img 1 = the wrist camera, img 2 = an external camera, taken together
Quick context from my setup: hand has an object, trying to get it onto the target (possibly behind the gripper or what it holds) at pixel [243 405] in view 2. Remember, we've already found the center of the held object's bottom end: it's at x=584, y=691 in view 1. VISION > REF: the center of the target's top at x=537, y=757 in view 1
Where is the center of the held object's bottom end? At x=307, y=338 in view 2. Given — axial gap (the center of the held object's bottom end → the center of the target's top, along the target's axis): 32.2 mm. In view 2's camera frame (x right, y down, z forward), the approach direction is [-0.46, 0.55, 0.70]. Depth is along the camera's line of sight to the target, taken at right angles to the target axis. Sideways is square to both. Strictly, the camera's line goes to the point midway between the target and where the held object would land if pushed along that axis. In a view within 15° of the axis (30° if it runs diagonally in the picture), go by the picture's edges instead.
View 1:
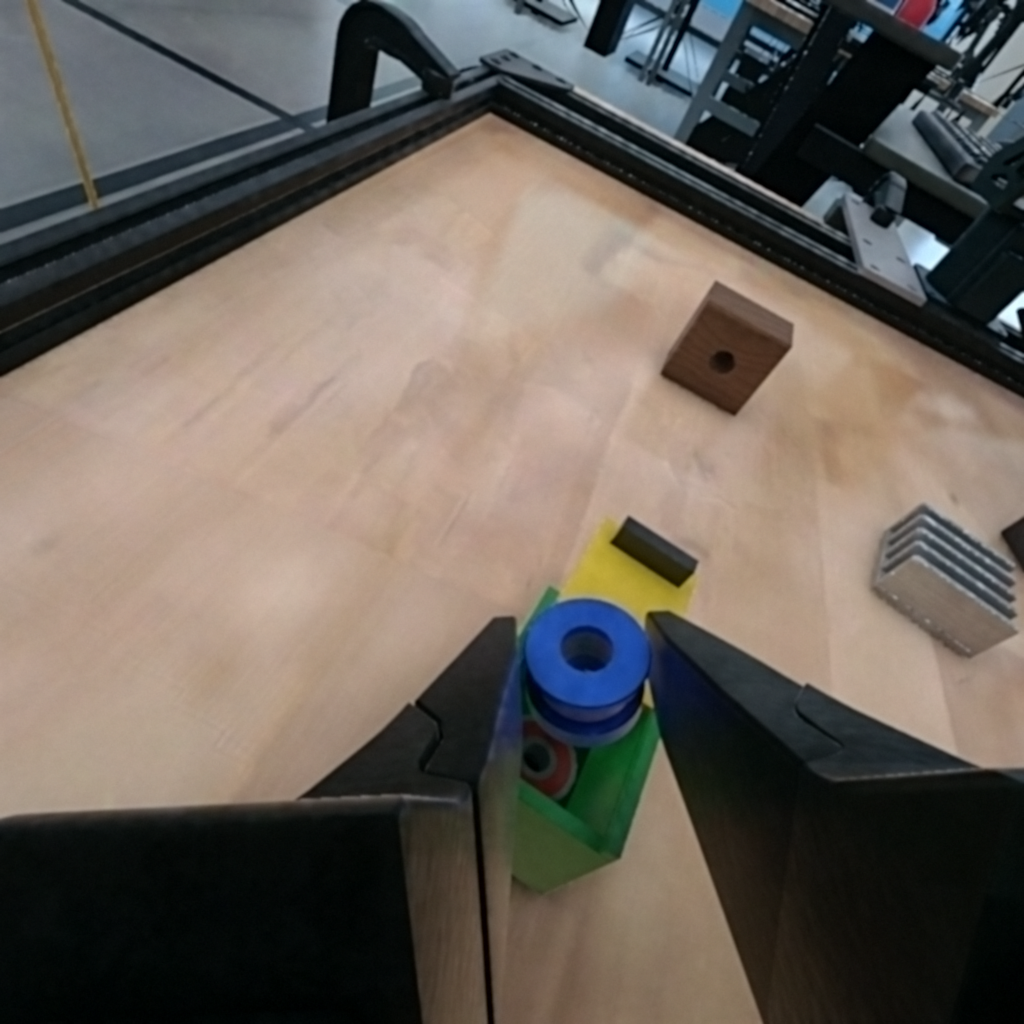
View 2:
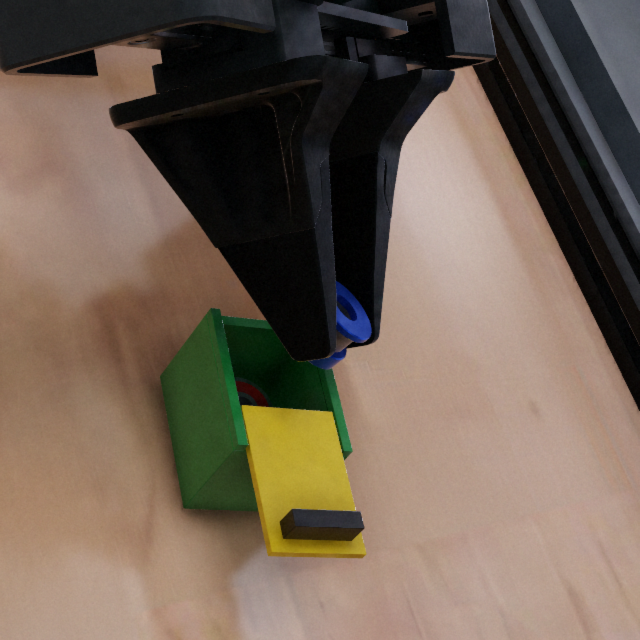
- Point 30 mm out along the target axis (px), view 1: x=599, y=701
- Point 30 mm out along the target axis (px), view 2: x=292, y=347
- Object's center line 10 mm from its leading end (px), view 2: x=334, y=316
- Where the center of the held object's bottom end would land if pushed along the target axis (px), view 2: x=254, y=401
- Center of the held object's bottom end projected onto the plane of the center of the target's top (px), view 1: x=519, y=753

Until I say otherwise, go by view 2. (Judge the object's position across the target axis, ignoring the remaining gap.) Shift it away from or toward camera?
Toward

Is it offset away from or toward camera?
Away

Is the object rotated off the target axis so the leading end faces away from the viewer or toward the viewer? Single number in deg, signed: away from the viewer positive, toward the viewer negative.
-21.0

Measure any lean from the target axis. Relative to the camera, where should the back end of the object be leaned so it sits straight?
Toward the camera

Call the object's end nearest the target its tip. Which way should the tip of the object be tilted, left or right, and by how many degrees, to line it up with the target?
Right, 10.0 degrees

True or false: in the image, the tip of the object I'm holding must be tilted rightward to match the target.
True

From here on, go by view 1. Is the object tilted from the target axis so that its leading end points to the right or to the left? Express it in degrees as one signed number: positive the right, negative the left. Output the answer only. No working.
23.0

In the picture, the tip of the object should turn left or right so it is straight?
left
